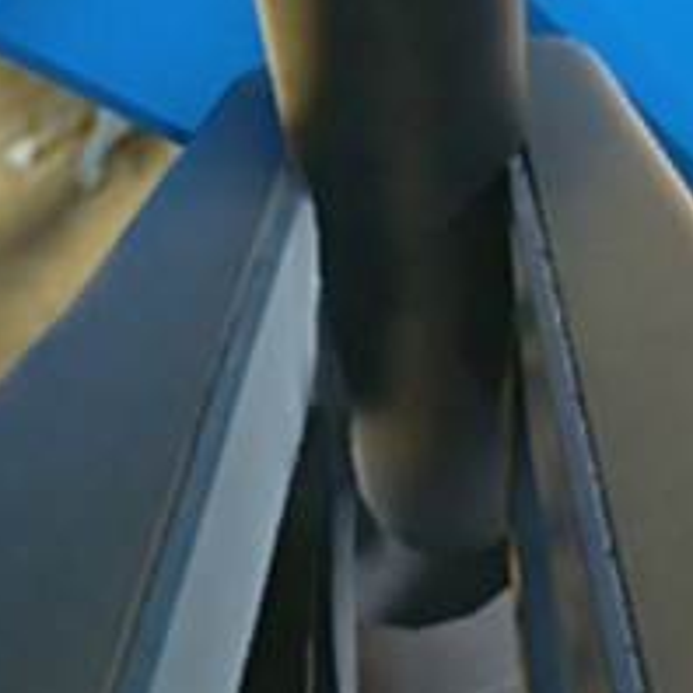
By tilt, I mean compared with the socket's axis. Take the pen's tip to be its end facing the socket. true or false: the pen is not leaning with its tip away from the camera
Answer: false
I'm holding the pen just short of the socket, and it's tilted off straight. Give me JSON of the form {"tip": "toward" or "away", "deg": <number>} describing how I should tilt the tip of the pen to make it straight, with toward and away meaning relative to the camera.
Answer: {"tip": "toward", "deg": 17}
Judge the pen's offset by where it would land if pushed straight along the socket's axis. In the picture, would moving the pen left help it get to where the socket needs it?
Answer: Yes
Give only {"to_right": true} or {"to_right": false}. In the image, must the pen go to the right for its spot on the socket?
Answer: {"to_right": false}
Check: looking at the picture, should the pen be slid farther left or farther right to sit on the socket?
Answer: Farther left
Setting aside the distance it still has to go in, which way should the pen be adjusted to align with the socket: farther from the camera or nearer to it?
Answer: Nearer
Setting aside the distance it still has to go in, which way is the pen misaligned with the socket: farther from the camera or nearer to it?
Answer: Farther
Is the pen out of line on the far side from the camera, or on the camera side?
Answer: On the far side from the camera, 1.7 mm.
